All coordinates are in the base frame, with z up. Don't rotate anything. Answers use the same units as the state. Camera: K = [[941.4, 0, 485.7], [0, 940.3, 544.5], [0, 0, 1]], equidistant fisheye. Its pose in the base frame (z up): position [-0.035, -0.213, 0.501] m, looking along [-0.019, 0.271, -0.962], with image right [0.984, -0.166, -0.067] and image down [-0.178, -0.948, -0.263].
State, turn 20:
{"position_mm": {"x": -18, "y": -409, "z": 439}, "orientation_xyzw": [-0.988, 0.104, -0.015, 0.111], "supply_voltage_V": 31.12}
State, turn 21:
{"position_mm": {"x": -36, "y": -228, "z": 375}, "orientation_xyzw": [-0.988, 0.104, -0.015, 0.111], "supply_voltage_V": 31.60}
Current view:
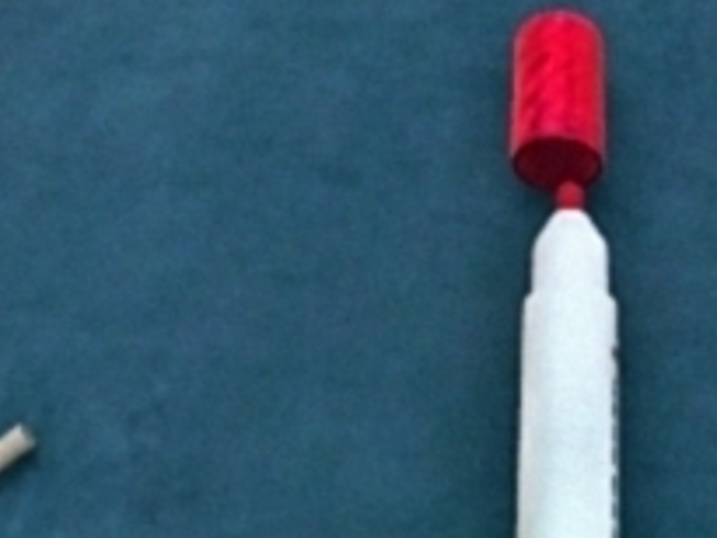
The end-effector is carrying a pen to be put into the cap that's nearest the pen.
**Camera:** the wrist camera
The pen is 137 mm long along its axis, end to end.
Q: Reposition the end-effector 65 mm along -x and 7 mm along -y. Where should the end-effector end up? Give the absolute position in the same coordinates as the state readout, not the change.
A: {"x": -101, "y": -235, "z": 375}
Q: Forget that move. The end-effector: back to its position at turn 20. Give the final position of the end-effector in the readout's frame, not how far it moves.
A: {"x": -18, "y": -409, "z": 439}
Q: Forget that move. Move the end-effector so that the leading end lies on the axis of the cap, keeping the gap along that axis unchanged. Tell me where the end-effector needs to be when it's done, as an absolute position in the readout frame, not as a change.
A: {"x": -38, "y": -228, "z": 377}
